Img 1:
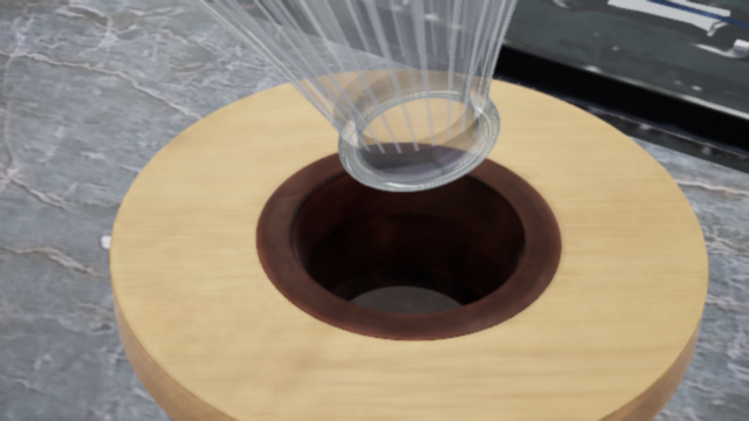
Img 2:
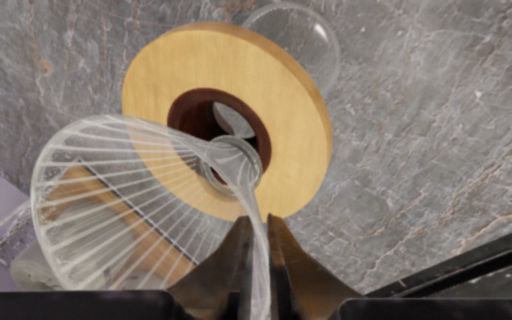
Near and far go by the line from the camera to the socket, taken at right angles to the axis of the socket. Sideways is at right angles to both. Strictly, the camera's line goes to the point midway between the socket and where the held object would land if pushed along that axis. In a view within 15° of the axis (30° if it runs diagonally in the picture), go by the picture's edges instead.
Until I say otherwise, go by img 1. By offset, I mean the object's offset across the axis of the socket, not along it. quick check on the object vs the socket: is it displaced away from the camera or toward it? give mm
away from the camera, 14.6 mm

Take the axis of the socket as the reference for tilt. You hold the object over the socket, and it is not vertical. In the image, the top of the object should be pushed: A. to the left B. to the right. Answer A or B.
B

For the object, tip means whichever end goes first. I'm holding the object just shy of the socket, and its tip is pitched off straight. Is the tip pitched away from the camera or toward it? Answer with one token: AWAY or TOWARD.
AWAY

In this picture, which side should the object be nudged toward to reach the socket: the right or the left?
It should be nudged toward the left.
